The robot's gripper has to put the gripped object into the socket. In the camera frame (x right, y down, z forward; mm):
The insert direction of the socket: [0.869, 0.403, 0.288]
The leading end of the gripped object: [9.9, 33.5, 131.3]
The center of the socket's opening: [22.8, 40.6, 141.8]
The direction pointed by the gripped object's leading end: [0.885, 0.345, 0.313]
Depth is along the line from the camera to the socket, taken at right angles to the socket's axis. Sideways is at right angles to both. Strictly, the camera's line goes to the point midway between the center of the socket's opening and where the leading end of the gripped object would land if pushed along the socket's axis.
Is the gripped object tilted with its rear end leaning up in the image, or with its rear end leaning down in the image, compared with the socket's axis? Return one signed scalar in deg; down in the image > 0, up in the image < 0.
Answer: +3.6

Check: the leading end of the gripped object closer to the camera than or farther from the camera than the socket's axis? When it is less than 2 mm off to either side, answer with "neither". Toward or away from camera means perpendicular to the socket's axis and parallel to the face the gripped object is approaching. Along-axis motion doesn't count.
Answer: closer

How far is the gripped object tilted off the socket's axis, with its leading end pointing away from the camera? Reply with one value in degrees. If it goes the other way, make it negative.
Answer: +0.8
